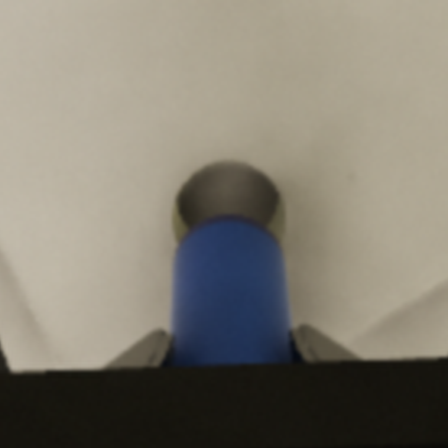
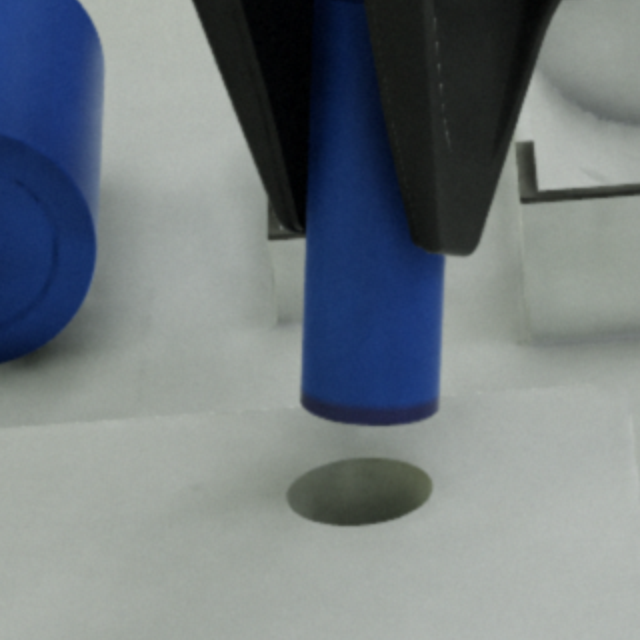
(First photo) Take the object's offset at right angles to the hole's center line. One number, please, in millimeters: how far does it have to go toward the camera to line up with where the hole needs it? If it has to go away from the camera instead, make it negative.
+3.5 mm
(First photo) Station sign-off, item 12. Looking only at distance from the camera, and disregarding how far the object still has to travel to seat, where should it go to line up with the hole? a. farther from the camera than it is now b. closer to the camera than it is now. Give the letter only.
b
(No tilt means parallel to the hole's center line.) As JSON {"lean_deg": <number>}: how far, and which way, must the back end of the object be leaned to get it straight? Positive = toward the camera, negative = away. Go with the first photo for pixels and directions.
{"lean_deg": 13}
